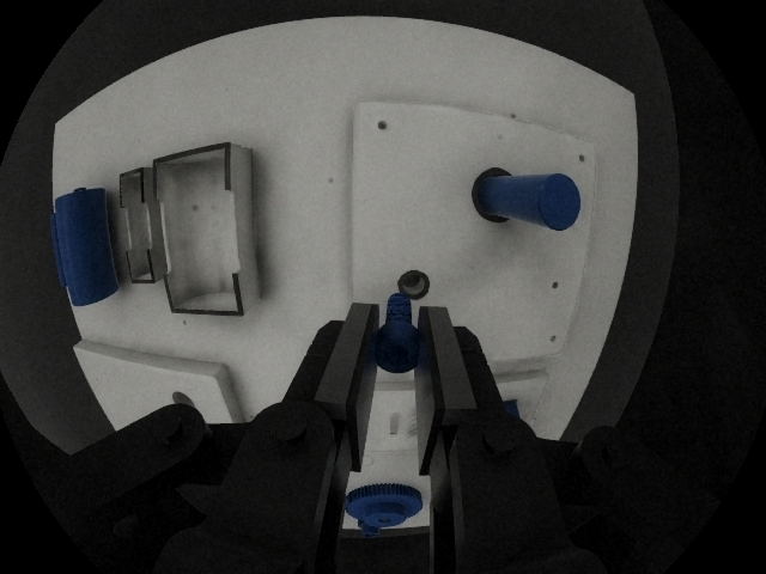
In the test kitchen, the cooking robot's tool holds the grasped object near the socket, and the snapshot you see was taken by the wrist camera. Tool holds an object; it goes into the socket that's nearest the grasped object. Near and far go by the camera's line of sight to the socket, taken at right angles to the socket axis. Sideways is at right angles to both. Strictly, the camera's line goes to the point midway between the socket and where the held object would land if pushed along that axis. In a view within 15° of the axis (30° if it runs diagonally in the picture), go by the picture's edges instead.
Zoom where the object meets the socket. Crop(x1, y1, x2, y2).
crop(320, 270, 440, 390)
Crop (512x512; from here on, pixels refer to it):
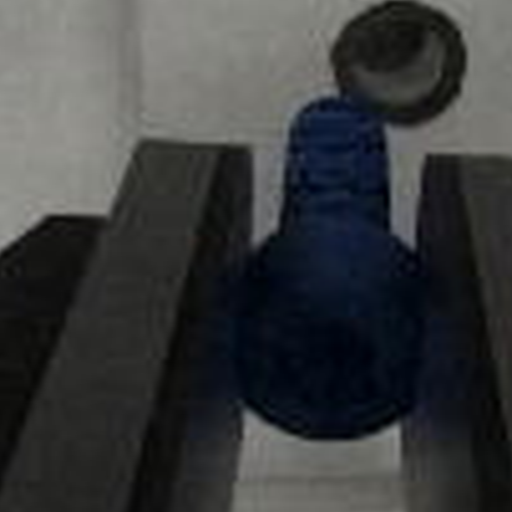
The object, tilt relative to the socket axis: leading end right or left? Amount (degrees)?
Right, 8°
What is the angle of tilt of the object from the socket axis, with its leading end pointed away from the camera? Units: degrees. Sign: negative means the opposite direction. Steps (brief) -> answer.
If it were straight, the object would be seen about 24° from end-on
It's seen about 29° from end-on
Its back end leans 29 - 24 = 5° away from the camera, so its leading end points towards the camera
So: -5
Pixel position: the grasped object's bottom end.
[337, 139]
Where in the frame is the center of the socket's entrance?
[400, 64]
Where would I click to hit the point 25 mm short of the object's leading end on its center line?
[331, 340]
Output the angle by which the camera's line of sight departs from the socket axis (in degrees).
21°
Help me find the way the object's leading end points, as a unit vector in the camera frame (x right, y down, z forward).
[0.07, -0.44, 0.90]
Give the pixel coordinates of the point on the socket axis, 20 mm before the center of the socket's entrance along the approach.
[439, 149]
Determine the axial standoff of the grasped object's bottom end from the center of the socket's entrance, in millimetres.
16.9 mm
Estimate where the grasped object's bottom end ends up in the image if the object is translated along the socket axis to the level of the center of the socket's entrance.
[319, 69]
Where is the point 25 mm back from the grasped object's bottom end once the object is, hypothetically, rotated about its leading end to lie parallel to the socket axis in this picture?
[379, 300]
